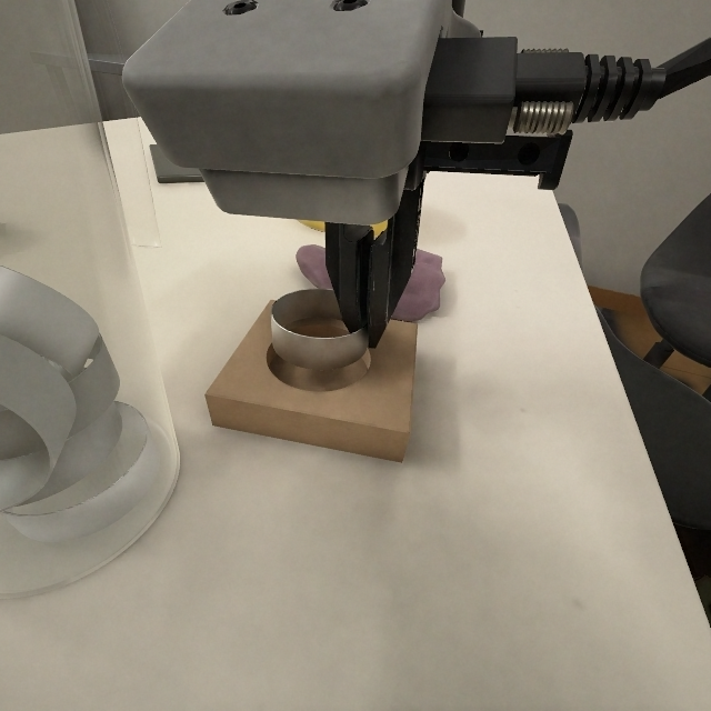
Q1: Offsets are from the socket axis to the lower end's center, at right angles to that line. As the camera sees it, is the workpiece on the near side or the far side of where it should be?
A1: the far side
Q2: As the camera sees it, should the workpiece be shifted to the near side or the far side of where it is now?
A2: the near side
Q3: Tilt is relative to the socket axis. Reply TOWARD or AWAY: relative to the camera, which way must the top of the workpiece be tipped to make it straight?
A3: TOWARD
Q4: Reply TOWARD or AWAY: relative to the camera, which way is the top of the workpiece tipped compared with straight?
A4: AWAY
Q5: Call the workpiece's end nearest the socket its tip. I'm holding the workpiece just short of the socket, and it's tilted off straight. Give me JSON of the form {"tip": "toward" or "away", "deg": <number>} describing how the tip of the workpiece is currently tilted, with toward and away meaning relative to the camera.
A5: {"tip": "toward", "deg": 3}
